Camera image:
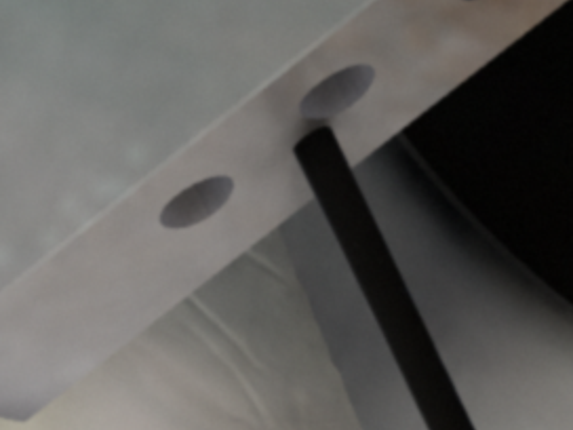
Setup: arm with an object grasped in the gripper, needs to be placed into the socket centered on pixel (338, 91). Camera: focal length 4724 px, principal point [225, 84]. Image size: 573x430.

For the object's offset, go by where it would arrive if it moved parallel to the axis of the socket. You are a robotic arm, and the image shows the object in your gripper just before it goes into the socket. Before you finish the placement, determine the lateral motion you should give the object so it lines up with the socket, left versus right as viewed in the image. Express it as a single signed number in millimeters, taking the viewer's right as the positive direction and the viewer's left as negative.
+4.7 mm
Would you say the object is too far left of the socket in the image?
Yes
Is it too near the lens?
No
